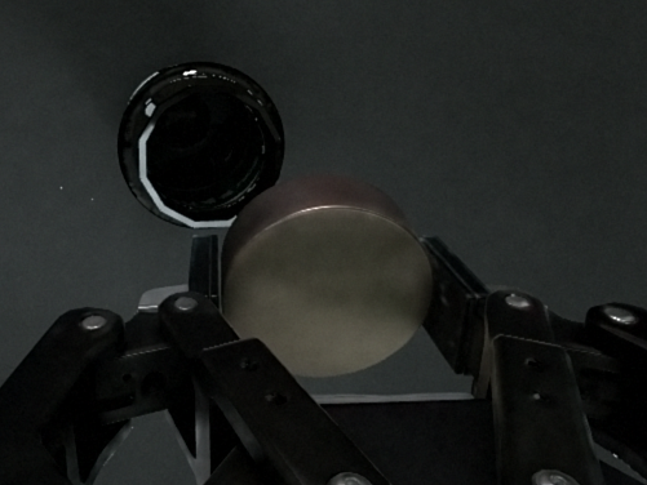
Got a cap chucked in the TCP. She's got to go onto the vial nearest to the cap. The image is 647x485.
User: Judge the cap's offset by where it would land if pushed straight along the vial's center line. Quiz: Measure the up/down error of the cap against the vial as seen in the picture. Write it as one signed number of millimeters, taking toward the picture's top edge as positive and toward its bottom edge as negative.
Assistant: -24.1 mm
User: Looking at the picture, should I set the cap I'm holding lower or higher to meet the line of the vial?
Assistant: higher
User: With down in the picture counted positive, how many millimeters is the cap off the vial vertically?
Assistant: 24.1 mm
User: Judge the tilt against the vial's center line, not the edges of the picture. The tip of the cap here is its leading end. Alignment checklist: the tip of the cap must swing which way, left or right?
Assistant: left
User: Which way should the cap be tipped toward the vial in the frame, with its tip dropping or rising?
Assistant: dropping
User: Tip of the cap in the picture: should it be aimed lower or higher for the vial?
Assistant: lower
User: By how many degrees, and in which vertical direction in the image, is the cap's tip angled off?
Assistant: 16.1° up
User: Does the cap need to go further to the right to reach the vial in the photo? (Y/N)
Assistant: N
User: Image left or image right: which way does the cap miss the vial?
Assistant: Image right
